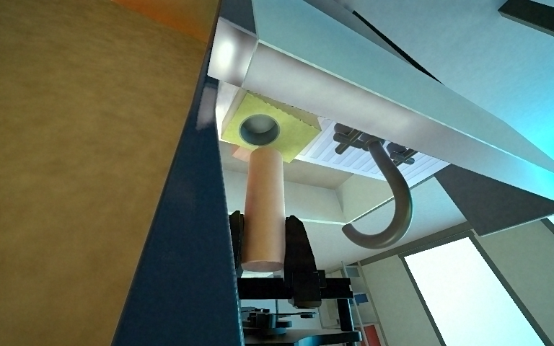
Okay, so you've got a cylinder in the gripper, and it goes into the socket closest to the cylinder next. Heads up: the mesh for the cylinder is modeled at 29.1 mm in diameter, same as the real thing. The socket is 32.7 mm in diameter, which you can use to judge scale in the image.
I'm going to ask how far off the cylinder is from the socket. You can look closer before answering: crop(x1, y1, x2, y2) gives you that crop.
crop(130, 10, 390, 270)
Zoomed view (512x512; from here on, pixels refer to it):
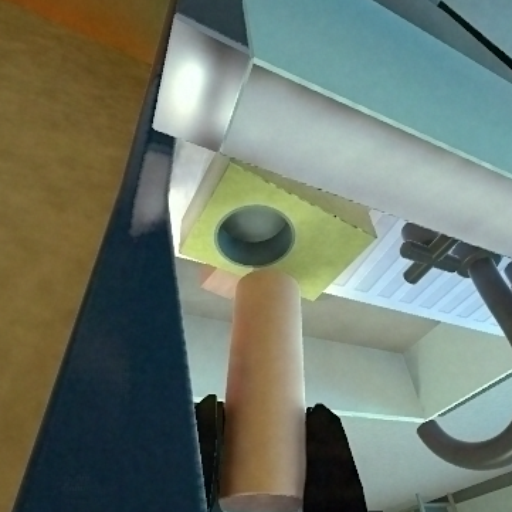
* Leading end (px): (268, 292)
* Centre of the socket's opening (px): (255, 239)
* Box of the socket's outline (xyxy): [217, 207, 292, 265]
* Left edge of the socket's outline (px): (217, 242)
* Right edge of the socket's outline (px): (292, 235)
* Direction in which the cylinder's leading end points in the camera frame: [-0.02, -0.79, 0.62]
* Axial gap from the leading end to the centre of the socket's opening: 15.3 mm
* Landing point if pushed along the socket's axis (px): (265, 268)

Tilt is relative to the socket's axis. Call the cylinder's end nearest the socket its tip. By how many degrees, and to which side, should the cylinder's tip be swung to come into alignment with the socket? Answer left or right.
5.7 degrees, left

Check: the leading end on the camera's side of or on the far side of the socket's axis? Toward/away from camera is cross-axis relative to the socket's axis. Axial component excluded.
Far side

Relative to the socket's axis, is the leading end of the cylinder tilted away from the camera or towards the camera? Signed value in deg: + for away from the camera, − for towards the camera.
1.4

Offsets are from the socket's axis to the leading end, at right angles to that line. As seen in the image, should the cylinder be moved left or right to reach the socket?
Left
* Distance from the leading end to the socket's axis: 18.7 mm
